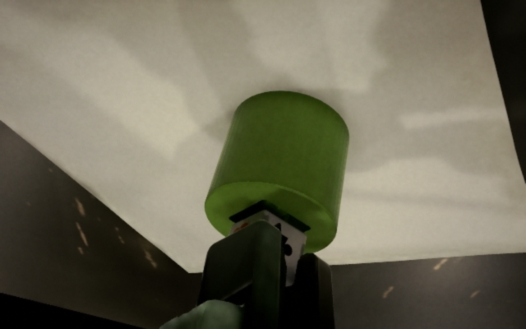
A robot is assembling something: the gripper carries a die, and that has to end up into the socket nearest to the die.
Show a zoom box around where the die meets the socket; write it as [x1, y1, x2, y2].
[190, 130, 350, 290]
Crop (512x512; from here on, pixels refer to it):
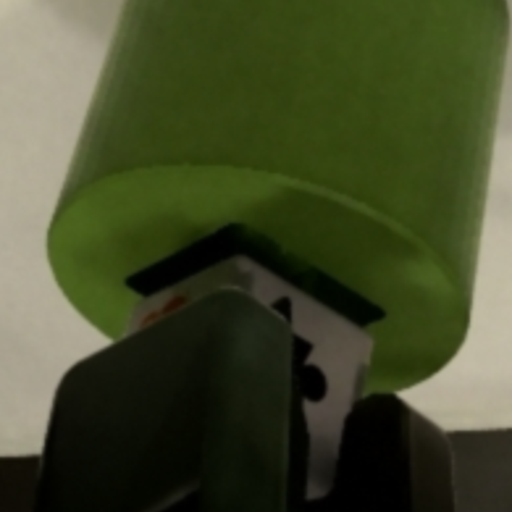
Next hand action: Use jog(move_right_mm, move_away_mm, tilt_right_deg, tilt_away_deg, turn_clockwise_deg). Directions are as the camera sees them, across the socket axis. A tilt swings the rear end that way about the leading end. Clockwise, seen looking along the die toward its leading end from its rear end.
jog(-0.4, 0.1, 1, -1, 0)
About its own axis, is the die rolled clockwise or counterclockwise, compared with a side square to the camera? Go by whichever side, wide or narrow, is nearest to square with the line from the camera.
clockwise
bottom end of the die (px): x=253, y=316
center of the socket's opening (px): x=252, y=298
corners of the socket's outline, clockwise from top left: x=118, y=282, x=239, y=219, x=392, y=314, x=264, y=367
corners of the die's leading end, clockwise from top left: x=129, y=300, x=241, y=246, x=380, y=333, x=263, y=377
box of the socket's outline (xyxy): [118, 219, 392, 367]
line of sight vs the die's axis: 61°
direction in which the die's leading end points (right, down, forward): [0.21, -0.79, 0.58]
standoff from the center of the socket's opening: 1.8 mm
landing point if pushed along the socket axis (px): x=257, y=298
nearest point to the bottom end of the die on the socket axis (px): x=248, y=315
